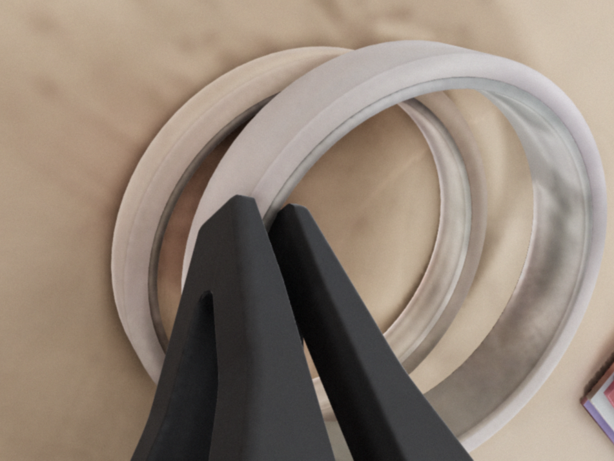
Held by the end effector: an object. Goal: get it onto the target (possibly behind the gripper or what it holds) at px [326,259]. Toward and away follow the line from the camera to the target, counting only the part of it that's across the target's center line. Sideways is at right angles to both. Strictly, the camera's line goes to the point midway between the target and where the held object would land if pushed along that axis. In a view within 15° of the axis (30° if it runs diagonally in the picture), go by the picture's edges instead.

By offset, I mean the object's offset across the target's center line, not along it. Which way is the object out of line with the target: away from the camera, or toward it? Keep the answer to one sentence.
It is out of line away from the camera.
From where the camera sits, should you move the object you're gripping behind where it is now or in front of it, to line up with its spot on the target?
In front
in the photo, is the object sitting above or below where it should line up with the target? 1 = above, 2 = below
1
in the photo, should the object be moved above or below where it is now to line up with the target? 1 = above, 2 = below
2
